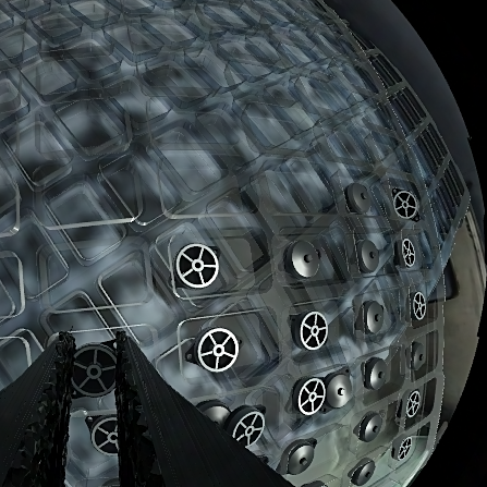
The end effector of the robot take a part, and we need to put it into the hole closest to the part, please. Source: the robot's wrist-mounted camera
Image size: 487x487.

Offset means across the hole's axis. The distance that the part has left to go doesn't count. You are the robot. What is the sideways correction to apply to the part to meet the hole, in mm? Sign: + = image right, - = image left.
+3.6 mm

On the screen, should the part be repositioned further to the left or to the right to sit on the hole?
It should be repositioned further to the right.

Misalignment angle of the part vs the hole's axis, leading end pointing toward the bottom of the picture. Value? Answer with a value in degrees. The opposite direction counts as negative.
2

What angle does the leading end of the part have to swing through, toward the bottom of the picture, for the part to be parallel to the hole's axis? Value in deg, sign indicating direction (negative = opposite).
-2
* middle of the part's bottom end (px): (94, 368)
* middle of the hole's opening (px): (104, 363)
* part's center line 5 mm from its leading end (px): (94, 370)

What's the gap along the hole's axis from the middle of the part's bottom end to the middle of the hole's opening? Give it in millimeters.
Can't tell exactly from nearly end-on: roughly 0 to 11 mm. A side view would settle it.
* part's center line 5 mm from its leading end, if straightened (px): (94, 371)
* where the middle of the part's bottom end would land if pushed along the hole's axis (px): (95, 366)
